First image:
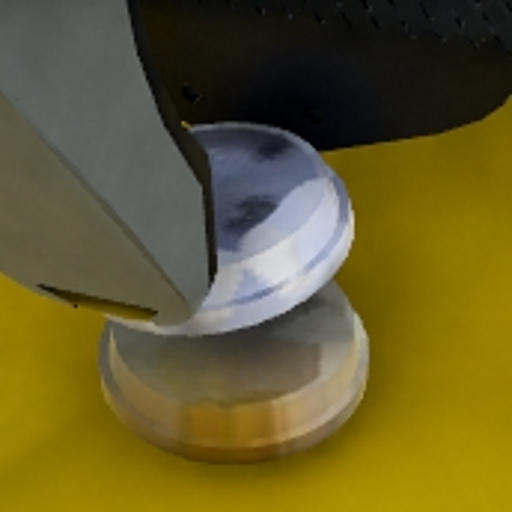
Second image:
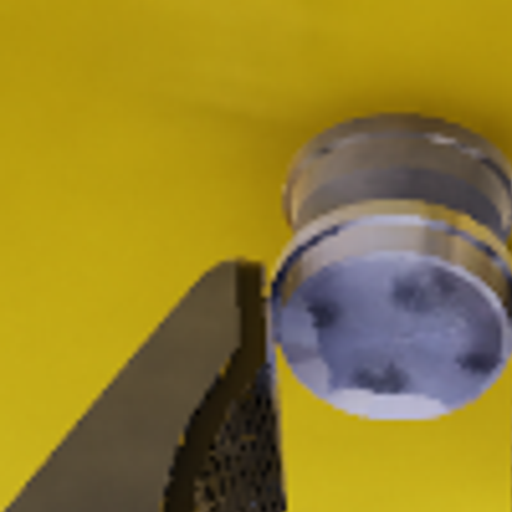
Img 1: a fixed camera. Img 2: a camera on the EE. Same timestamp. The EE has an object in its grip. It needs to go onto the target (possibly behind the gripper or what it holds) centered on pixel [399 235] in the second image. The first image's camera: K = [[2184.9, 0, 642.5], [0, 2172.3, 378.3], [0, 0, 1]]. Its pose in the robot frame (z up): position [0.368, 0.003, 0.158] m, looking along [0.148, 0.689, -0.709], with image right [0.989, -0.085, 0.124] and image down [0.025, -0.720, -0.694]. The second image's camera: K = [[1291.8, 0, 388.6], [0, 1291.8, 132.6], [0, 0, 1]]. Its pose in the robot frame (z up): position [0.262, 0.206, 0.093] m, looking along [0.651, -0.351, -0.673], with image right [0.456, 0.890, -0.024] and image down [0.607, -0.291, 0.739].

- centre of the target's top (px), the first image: [234, 323]
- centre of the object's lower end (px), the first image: [217, 250]
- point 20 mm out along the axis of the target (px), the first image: [232, 166]
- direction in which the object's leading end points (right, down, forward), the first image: [0.08, 0.74, 0.66]
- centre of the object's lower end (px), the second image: [397, 295]
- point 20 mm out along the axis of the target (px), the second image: [395, 398]
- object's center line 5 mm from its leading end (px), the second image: [395, 329]
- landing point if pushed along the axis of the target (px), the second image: [398, 226]
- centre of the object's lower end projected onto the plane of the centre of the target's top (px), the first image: [218, 318]
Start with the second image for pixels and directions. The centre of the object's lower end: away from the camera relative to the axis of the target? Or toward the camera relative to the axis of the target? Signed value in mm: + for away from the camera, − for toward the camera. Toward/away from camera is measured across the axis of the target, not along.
-2
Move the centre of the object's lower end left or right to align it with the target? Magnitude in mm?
0 mm
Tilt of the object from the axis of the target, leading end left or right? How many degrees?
right, 1°
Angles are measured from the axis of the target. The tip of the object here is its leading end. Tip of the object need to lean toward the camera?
Yes
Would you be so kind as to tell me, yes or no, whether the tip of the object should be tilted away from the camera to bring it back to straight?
No
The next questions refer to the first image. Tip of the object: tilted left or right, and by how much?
Right by 11°
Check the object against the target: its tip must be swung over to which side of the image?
Left
